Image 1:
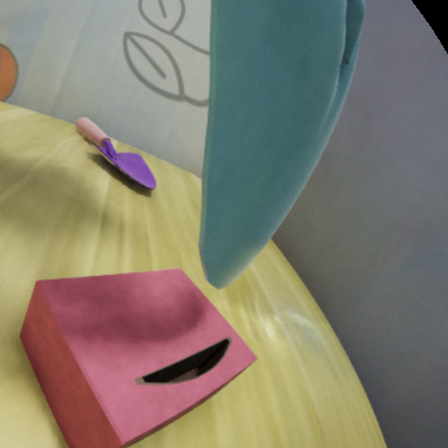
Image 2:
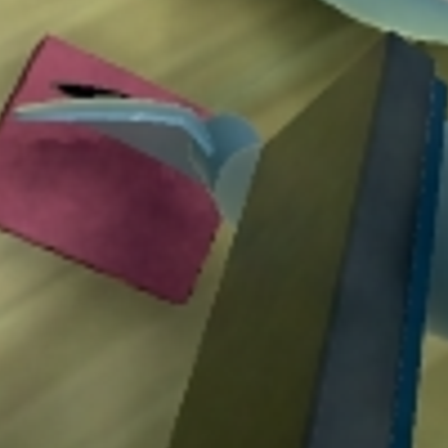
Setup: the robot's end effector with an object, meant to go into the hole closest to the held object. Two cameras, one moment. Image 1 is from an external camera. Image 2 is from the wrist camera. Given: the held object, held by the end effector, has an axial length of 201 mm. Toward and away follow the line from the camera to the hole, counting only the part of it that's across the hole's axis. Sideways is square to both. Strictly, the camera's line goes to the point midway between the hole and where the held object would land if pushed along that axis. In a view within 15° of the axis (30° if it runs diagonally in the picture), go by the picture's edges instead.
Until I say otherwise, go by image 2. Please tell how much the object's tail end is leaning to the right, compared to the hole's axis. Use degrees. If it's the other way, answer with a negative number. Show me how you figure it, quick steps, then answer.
Leading end at [128, 142]
50 mm back along its center line: [182, 146]
If it were straight, that would be at [179, 126]
The difference has a component of 3.5 px to the right
At about 4.87 px/mm, that's 3.5 / 4.87 = 0.7 mm
Its tail end leans asin(0.7 / 50) = 1° that way, so its leading end points to the left
Final answer: 1
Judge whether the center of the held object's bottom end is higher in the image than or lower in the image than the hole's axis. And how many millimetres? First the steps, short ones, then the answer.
Leading end at [128, 142], hole at [133, 112]
Gap along the axis ≈ 20.1 mm
Pushed straight in, it lands at [112, 146]
Its miss has a component of 35.4 px toward the bottom of the picture
Scale that way ≈ 3.92 px/mm
Offset = 35.4 / 3.92 = 9.0 mm
Final answer: 9.0 mm lower
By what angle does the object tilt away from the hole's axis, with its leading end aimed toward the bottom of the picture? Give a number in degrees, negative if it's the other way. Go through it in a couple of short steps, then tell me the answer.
Leading end at [128, 142]
50 mm back along its center line: [182, 146]
If it were straight, that would be at [179, 126]
The difference has a component of 19.7 px toward the bottom of the picture
At about 5.02 px/mm, that's 19.7 / 5.02 = 3.9 mm
Its tail end leans asin(3.9 / 50) = 4° that way, so its leading end points toward the top of the picture
Final answer: -4
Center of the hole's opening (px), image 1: [199, 363]
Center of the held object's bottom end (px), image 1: [220, 286]
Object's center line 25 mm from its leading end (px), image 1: [269, 201]
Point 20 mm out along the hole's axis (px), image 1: [244, 316]
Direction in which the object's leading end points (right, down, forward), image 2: [-0.40, 0.13, 0.91]
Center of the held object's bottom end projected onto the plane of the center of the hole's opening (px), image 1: [181, 335]
